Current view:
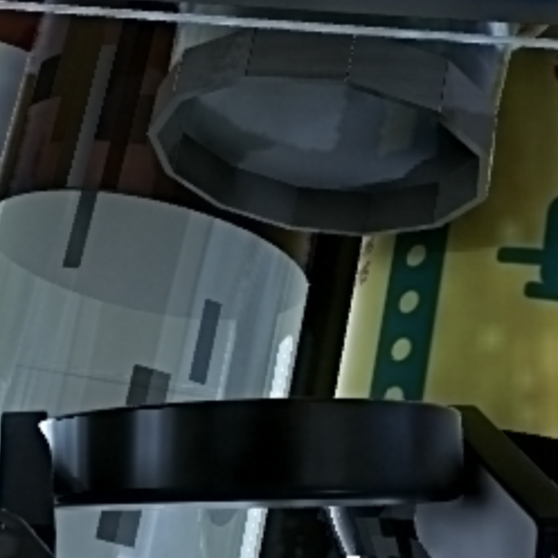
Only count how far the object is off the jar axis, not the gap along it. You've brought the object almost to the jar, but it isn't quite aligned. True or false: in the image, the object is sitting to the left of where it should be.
True
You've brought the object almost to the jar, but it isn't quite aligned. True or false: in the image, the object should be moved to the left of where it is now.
False
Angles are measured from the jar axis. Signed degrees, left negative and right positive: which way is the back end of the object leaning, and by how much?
+14°
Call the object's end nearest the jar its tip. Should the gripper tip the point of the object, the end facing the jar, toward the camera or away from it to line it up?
Away from it
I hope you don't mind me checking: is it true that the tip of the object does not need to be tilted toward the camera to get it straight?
Yes
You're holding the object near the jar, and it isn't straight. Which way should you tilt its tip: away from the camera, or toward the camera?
away
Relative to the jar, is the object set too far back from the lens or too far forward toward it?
Too far forward toward the lens, 2.6 mm.
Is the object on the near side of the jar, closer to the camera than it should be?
Yes
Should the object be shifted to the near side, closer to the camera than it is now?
No
